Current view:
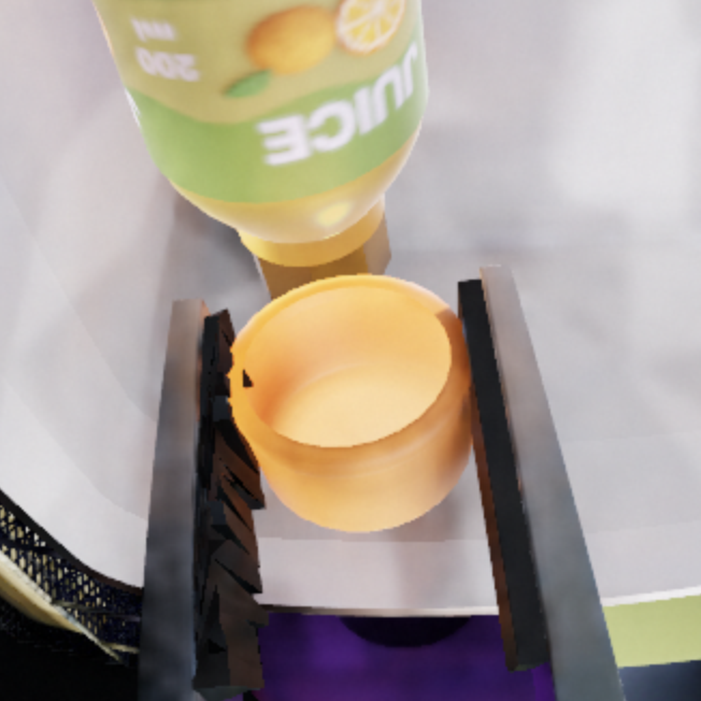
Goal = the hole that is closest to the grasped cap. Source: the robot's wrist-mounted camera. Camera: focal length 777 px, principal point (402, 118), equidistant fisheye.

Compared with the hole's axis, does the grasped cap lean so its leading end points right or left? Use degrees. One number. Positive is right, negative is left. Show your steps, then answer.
Leading end at (367, 444)
10 mm back along its center line: (356, 403)
If it were straight, that would be at (358, 410)
The difference has a component of 0.3 px left
At about 7.59 px/mm, that's 0.3 / 7.59 = 0.0 mm
Its back end leans asin(0.0 / 10) = 0° that way
Answer: 0

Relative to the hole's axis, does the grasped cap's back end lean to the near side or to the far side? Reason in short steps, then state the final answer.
If it were straight, the grasped cap would be seen about 28° from end-on
It's seen about 35° from end-on
Its back end leans 35 - 28 = 7° to the far side, so its leading end points to the near side
Answer: Far side

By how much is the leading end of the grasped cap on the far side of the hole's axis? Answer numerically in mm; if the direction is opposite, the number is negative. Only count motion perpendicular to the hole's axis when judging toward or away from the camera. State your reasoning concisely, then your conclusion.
Leading end at (367, 444), hole at (404, 572)
Gap along the axis ≈ 53.4 mm
Pushed straight in, it lands at (398, 563)
Its miss has a component of 10.2 px to the far side
Scale that way ≈ 4.57 px/mm
Offset = 10.2 / 4.57 = 2.2 mm
Answer: 2.2
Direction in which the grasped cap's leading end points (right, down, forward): [0.11, 0.84, 0.53]
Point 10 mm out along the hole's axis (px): (400, 556)
